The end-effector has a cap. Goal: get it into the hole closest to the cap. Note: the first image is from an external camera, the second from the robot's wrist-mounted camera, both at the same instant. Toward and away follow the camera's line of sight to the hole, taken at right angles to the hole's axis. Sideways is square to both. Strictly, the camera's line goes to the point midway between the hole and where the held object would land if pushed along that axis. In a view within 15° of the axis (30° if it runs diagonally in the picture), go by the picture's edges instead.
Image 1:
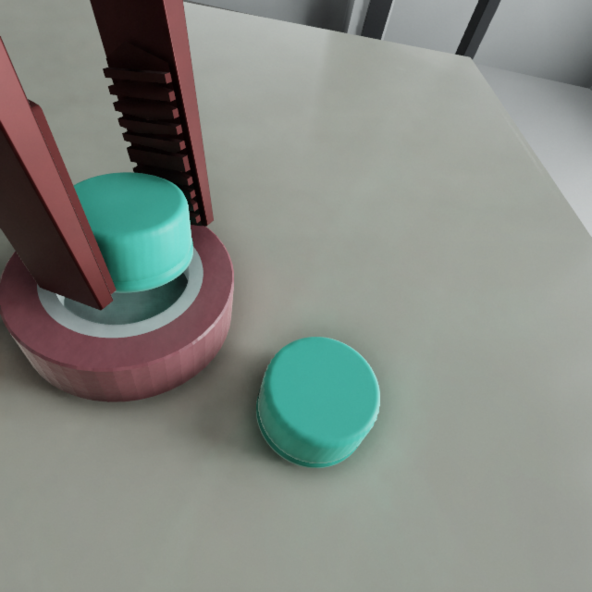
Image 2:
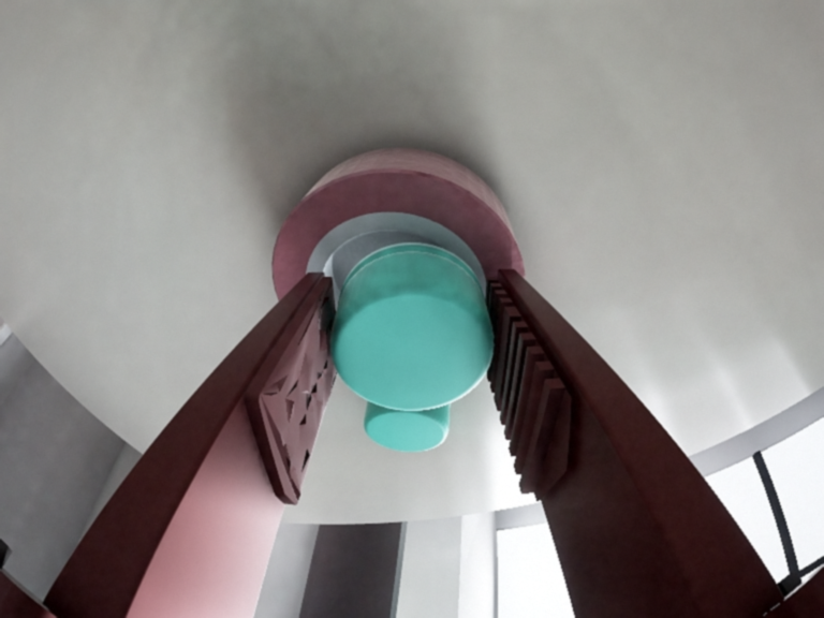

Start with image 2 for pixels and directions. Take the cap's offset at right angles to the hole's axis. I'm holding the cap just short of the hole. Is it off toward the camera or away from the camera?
It's off toward the camera.
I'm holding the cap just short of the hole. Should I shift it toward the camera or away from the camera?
I should shift it away from the camera.
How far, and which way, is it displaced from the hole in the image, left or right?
4.6 mm right
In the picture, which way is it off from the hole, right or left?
right
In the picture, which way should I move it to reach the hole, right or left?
left
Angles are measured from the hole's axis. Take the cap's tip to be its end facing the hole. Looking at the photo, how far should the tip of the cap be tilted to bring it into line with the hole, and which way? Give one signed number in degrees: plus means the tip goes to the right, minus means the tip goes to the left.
4.1°
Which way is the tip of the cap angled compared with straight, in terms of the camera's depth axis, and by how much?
Away from the camera, 6.8°
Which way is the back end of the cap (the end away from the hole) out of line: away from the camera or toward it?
Toward it
